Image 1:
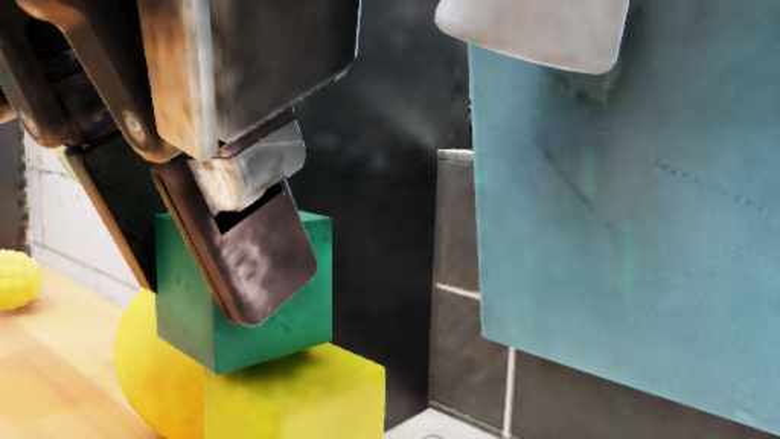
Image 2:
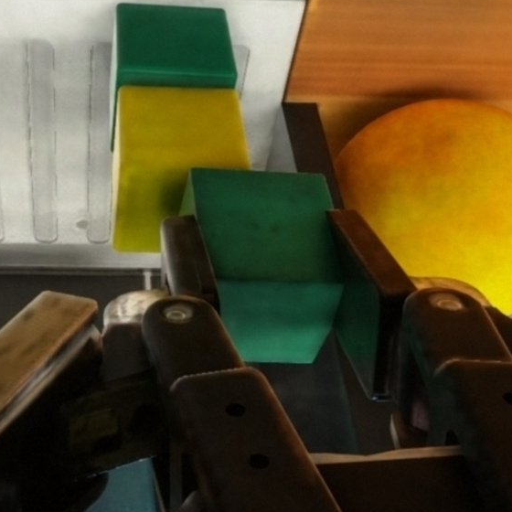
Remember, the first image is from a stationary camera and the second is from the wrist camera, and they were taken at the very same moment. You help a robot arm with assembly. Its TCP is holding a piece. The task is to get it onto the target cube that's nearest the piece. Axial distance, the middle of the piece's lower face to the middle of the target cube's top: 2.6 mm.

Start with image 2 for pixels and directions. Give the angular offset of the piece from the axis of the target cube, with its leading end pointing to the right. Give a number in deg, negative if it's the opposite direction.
-1

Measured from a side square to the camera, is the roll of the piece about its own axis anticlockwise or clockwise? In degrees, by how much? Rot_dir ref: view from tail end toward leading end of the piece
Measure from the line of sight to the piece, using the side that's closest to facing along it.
20° clockwise

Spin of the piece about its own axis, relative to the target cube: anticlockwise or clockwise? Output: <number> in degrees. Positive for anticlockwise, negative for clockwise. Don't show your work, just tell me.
-3

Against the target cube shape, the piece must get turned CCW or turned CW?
CCW

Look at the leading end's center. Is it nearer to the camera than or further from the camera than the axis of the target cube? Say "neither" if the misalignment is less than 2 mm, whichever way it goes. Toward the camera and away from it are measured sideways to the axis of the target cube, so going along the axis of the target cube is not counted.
neither
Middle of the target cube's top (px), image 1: (295, 363)
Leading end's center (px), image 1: (243, 339)
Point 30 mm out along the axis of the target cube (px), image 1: (296, 231)
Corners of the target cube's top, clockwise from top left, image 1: (201, 362), (306, 330), (388, 365), (281, 408)
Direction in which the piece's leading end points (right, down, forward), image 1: [-0.02, 0.99, 0.17]
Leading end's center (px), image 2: (242, 214)
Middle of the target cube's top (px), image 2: (178, 216)
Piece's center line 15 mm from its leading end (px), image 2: (252, 267)
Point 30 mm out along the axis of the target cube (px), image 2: (188, 327)
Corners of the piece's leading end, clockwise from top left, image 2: (190, 165), (324, 172), (288, 257), (168, 252)
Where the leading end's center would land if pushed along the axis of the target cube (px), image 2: (241, 205)
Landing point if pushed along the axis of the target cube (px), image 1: (244, 350)

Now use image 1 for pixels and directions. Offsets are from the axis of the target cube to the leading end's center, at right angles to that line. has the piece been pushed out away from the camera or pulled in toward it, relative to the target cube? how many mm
pushed out away from the camera, 8.9 mm

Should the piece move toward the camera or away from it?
toward
